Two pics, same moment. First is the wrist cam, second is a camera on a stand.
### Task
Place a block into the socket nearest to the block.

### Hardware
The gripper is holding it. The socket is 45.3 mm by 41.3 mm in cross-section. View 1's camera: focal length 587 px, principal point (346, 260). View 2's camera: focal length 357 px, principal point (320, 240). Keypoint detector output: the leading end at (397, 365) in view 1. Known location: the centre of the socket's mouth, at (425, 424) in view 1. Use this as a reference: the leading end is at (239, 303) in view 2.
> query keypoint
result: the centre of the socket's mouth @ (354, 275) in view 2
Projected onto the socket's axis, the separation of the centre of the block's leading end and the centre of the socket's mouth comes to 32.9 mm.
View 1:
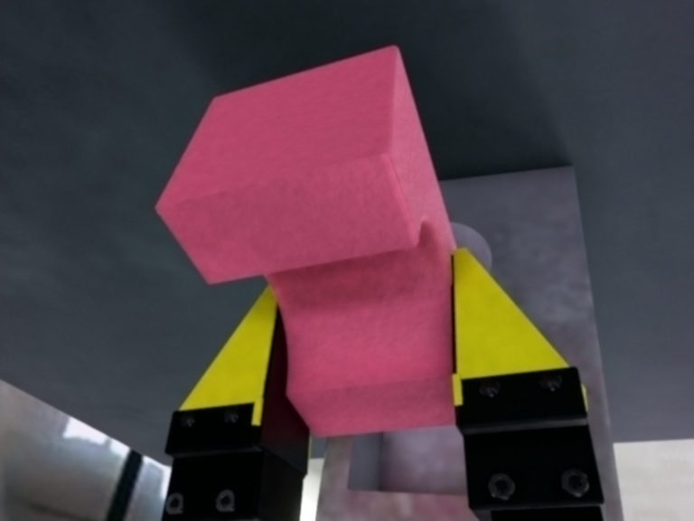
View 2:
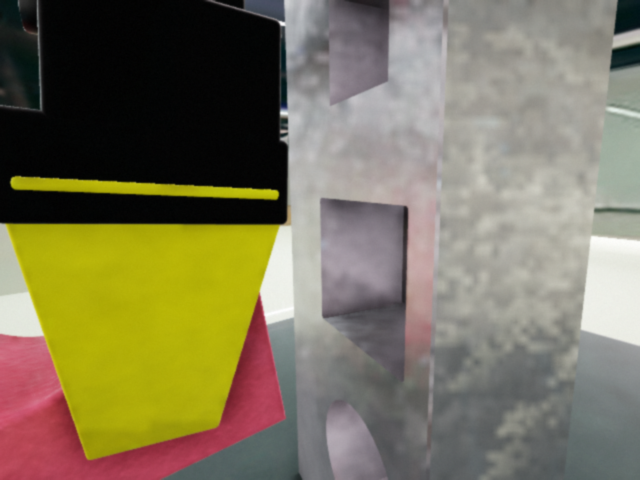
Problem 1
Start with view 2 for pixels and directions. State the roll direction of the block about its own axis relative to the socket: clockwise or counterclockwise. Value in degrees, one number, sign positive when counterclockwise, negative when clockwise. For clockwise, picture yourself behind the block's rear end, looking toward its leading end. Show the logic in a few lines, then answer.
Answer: Across its leading end, its midline runs from (221, 224) to (254, 376)
Matched to the socket, that would run from (223, 224) to (253, 374)
So it's rolled about 5° counterclockwise
Answer: 5
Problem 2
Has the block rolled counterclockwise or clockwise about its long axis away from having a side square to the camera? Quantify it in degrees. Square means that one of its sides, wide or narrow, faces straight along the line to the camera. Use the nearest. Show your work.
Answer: Across its leading end, its midline runs from (221, 224) to (254, 376)
Square to the camera, that would run from (217, 227) to (261, 383)
So it's rolled about 16° clockwise
Answer: clockwise, 16 degrees
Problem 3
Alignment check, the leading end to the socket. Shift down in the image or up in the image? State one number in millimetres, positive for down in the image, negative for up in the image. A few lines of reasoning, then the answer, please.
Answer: Leading end at (239, 303), socket at (354, 275)
Gap along the axis ≈ 32.9 mm
Pushed straight in, it lands at (357, 284)
Its miss has a component of 10.0 px down in the image
Scale that way ≈ 3.62 px/mm
Offset = 10.0 / 3.62 = 2.8 mm
Answer: -2.8
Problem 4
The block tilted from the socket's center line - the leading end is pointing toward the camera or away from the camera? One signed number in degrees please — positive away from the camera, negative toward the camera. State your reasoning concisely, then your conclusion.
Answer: Leading end at (239, 303)
30 mm back along its center line: (95, 347)
If it were straight, that would be at (92, 326)
The difference has a component of 0.6 px toward the camera
At about 0.97 px/mm, that's 0.6 / 0.97 = 0.6 mm
Its rear end leans asin(0.6 / 30) = 1° that way, so its leading end points away from the camera
Answer: 1
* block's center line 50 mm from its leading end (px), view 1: (333, 228)
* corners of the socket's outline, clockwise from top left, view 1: (362, 365), (500, 362), (503, 497), (346, 490)
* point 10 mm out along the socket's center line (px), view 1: (419, 410)
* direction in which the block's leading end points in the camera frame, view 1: [0.33, 0.70, 0.63]
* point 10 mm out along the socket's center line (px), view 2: (322, 279)
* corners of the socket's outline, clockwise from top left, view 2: (320, 197), (408, 206), (404, 384), (322, 317)
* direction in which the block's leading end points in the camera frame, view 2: [0.87, -0.22, 0.44]
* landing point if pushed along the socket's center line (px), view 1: (420, 417)
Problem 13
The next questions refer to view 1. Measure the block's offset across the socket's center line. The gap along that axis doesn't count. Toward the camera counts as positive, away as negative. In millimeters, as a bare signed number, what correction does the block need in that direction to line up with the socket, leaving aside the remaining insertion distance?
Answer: 2.8
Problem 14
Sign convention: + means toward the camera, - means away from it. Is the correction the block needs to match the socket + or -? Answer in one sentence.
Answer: The correction is +.
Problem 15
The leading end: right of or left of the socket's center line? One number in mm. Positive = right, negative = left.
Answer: -0.4
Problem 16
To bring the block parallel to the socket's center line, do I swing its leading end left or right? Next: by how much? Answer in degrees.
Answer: 0 degrees
